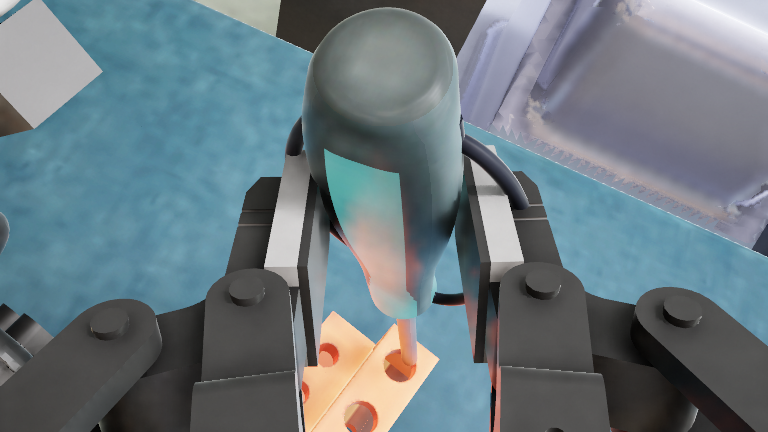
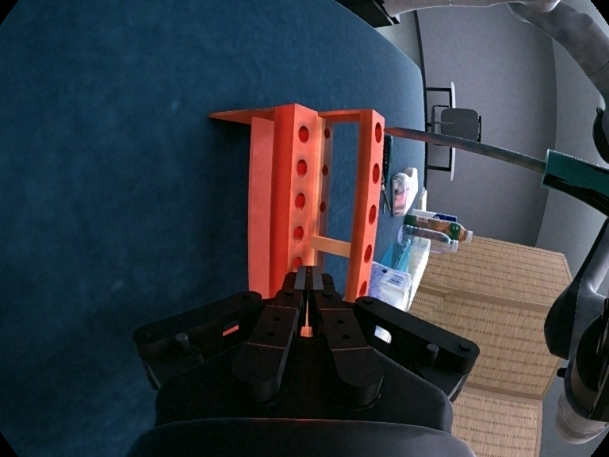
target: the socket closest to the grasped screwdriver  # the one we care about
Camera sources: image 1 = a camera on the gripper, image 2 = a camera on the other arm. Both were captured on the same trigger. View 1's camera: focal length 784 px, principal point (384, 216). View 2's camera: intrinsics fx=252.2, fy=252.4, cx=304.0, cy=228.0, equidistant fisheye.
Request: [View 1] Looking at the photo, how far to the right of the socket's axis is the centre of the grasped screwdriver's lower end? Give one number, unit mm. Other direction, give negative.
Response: 3.3

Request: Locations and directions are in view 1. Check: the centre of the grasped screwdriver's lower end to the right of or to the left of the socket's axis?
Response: right

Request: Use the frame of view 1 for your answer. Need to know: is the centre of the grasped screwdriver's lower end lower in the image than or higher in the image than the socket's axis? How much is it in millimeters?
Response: higher, 0.3 mm

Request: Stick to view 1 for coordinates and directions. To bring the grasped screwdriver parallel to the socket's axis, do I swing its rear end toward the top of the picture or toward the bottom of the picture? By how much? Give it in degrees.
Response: down, 1°

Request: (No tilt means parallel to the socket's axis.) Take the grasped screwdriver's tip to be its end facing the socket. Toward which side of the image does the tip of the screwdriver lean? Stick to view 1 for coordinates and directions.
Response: Right

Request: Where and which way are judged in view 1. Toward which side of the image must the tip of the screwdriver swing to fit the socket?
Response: Left

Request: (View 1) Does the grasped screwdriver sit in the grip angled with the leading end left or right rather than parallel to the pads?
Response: right
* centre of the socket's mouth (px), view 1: (400, 365)
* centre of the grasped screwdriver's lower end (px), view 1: (410, 363)
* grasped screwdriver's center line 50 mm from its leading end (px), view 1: (407, 329)
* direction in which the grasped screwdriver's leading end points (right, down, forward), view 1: [0.05, 0.39, 0.92]
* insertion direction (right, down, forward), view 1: [-0.21, 0.37, 0.90]
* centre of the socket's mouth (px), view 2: (378, 132)
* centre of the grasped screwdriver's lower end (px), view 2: (384, 130)
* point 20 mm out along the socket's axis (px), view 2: (411, 133)
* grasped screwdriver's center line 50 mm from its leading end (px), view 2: (464, 144)
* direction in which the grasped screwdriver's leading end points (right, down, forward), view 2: [-0.66, -0.34, 0.68]
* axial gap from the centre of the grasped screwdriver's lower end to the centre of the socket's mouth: 2.7 mm
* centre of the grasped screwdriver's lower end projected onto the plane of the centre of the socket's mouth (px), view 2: (380, 129)
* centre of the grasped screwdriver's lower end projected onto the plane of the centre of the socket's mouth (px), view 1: (408, 364)
